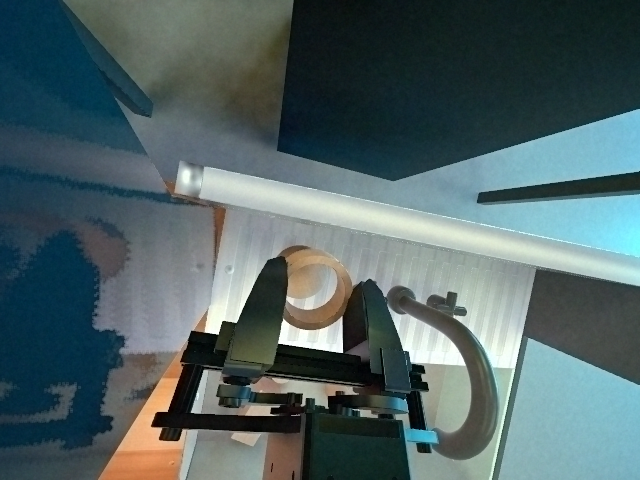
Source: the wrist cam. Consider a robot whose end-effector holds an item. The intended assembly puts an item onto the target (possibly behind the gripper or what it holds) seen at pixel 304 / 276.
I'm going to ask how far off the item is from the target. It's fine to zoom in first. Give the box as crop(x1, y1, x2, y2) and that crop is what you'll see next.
crop(250, 250, 360, 360)
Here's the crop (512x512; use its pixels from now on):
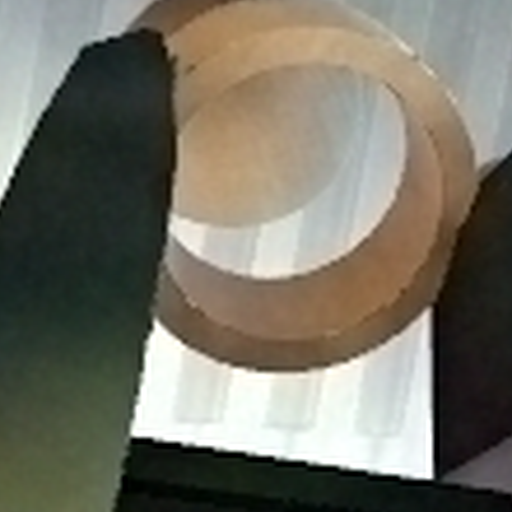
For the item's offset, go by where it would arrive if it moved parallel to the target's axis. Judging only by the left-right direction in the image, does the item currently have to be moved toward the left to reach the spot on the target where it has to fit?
No
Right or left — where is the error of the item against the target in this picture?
Left
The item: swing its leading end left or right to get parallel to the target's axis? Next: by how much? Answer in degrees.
2.0 degrees left
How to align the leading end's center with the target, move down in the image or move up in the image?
Down
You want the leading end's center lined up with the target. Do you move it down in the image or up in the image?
Down
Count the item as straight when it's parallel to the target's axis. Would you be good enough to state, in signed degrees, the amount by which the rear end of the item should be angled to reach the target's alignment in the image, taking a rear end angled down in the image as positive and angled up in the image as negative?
-6.8°
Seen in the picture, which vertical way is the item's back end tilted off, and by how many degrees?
Down, 6.8°
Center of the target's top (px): [253, 125]
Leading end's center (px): [279, 155]
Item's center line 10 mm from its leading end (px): [293, 186]
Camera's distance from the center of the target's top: 17.4 cm
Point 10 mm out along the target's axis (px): [266, 140]
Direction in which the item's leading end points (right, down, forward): [-0.20, -0.19, 0.96]
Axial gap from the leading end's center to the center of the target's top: 28 mm
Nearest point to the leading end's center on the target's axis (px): [294, 173]
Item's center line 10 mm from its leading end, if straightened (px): [296, 176]
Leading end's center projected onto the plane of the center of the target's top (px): [240, 109]
